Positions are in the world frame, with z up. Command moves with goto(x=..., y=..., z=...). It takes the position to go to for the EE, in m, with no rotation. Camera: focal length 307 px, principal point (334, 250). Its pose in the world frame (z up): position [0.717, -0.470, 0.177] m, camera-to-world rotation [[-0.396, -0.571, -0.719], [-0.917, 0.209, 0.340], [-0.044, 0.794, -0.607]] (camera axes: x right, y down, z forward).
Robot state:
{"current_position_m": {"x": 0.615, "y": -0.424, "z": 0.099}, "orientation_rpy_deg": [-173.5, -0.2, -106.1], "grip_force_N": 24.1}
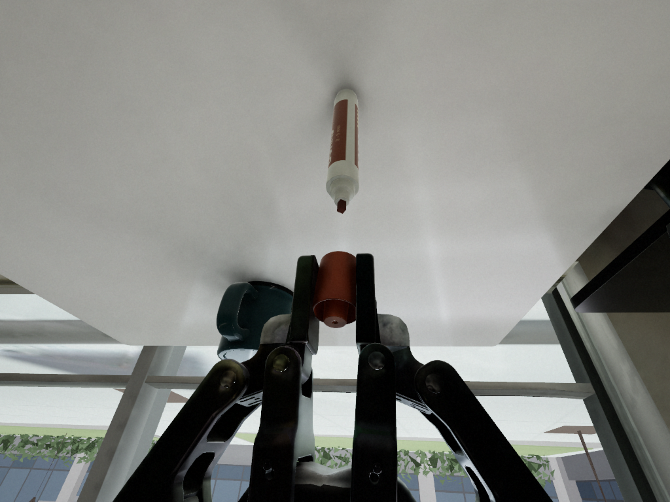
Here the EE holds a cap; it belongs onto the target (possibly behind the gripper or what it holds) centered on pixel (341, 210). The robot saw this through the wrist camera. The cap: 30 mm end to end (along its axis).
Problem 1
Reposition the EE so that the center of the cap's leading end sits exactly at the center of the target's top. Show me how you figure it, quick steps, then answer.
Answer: Now at {"x": 0.615, "y": -0.424, "z": 0.099}
Move by {"x": 0.005, "y": -0.002, "z": -0.029}
x: 0.615 + 0.005 = 0.620
y: -0.424 - 0.002 = -0.426
z: 0.099 - 0.029 = 0.070
Final answer: goto(x=0.620, y=-0.426, z=0.070)
